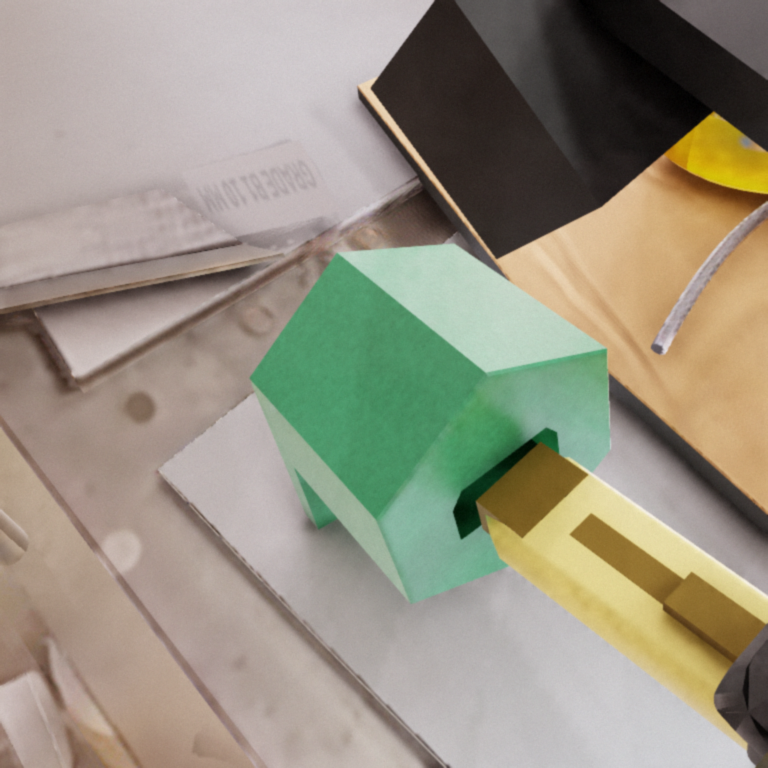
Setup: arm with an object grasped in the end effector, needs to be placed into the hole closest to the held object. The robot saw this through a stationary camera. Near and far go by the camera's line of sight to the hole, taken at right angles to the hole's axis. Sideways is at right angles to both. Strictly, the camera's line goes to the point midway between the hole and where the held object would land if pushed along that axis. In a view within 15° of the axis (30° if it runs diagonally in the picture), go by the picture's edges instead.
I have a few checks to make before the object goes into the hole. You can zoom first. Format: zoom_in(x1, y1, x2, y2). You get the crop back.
zoom_in(298, 280, 768, 750)
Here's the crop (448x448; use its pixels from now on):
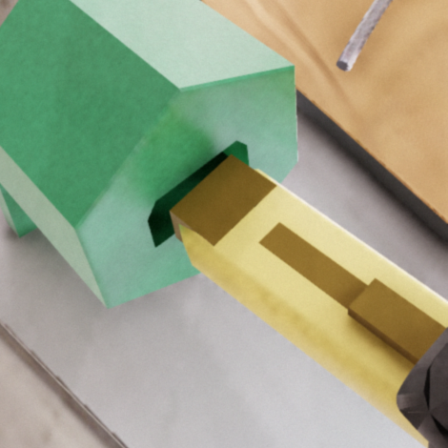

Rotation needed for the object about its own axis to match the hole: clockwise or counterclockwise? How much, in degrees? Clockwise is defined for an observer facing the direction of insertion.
Clockwise, 0.2 deg

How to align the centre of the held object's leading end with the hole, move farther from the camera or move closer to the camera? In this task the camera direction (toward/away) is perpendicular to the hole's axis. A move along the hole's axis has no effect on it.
Farther

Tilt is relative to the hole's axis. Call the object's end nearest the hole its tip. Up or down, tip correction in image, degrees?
Up 5.1°

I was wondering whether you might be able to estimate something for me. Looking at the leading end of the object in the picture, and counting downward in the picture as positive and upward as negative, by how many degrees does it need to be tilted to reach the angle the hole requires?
-5.1°

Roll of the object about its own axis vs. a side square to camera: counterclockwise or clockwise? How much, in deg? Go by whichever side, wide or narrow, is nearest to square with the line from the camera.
Clockwise, 22.6 deg

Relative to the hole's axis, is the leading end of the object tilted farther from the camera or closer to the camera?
Closer

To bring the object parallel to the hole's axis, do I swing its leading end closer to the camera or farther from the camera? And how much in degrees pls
Farther, 2.2 deg

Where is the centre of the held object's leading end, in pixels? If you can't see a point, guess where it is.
[203, 195]

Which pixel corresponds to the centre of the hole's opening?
[200, 191]

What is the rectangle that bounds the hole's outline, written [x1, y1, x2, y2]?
[148, 142, 249, 247]

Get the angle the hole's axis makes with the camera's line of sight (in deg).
61.1 deg

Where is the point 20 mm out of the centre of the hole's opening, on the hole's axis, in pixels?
[254, 240]

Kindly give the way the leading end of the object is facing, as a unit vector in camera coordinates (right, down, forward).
[-0.64, -0.47, 0.60]

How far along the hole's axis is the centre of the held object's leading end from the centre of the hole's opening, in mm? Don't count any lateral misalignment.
4.1 mm

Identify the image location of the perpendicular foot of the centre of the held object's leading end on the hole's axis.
[210, 201]

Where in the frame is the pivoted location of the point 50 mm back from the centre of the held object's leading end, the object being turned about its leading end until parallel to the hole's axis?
[358, 337]
